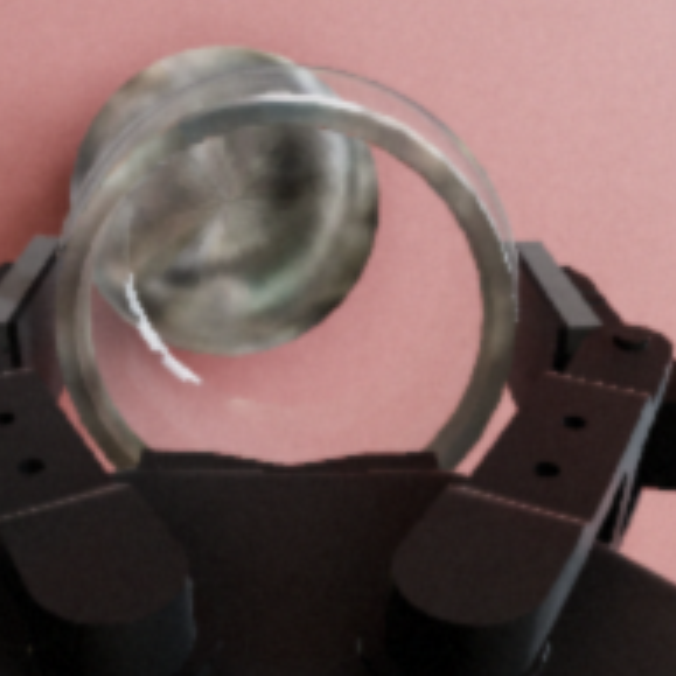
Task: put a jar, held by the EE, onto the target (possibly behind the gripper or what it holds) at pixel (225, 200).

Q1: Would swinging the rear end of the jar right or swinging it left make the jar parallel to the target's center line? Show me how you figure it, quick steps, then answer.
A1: Leading end at [289, 252]
50 mm back along its center line: [285, 313]
If it were straight, that would be at [325, 275]
The difference has a component of 38.8 px left
At about 6.52 px/mm, that's 38.8 / 6.52 = 6.0 mm
Its rear end leans asin(6.0 / 50) = 7° that way, so its leading end points right
Answer: right
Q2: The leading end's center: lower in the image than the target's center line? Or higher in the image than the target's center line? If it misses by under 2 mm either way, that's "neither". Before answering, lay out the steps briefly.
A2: Leading end at [289, 252], target at [225, 200]
Gap along the axis ≈ 7.1 mm
Pushed straight on, it lands at [285, 250]
Its miss has a component of 50.1 px down in the image
Scale that way ≈ 4.6 px/mm
Offset = 50.1 / 4.6 = 10.9 mm
Answer: lower
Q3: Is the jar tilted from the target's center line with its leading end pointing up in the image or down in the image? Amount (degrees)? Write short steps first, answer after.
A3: Leading end at [289, 252]
50 mm back along its center line: [285, 313]
If it were straight, that would be at [325, 275]
The difference has a component of 37.9 px down in the image
At about 6.48 px/mm, that's 37.9 / 6.48 = 5.8 mm
Its rear end leans asin(5.8 / 50) = 7° that way, so its leading end points up in the image
Answer: up, 7°
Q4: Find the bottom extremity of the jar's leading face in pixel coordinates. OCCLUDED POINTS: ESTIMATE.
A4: [289, 412]
